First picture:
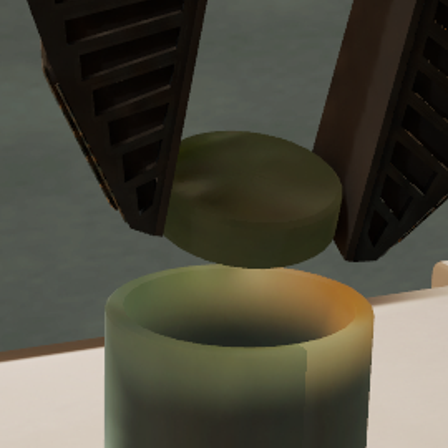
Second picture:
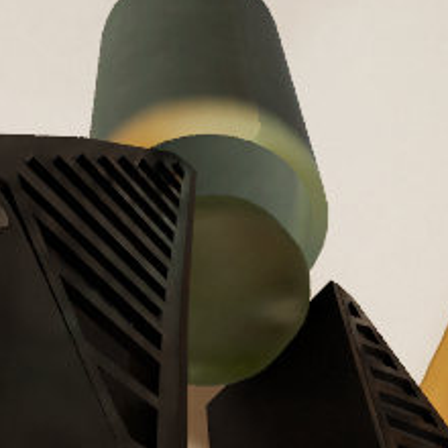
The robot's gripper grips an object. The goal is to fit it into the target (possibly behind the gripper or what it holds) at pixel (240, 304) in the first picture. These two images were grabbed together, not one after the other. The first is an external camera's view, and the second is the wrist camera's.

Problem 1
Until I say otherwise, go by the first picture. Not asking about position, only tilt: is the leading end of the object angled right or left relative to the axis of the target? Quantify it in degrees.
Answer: 5° left

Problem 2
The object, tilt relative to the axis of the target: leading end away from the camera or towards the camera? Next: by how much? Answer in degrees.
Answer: 16° away
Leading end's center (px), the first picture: (243, 217)
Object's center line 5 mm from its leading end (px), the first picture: (247, 186)
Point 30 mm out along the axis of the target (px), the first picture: (247, 95)
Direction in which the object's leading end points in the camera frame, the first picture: [-0.15, 0.86, 0.49]
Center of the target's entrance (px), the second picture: (205, 229)
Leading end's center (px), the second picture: (208, 281)
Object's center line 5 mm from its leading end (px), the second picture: (216, 296)
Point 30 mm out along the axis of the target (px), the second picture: (216, 366)
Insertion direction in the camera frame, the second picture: [-0.07, -0.53, 0.84]
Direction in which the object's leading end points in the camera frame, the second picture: [-0.23, -0.30, 0.93]
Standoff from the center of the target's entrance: 0.0128 m
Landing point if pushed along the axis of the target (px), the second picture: (204, 229)
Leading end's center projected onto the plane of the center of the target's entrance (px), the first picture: (240, 303)

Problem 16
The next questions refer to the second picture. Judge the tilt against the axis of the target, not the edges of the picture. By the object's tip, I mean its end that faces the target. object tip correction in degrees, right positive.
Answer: 10
